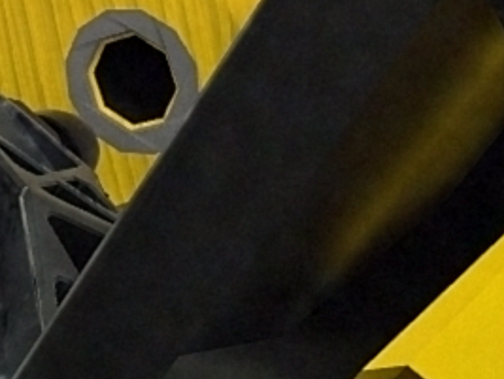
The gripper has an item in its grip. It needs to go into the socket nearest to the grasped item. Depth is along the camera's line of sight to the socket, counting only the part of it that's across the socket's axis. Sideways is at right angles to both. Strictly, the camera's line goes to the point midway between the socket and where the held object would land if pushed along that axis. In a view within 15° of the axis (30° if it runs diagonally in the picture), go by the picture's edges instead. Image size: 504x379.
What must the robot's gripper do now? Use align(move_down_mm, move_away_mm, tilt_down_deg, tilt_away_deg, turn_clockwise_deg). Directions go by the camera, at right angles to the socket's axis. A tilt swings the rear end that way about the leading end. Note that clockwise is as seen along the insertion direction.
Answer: align(-4.4, 5.7, 0, 4, 0)
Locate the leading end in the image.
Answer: (68, 146)
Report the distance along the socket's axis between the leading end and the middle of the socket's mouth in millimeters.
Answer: 29.8 mm
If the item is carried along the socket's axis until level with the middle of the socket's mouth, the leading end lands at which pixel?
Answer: (175, 94)
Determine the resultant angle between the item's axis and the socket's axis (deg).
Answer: 4
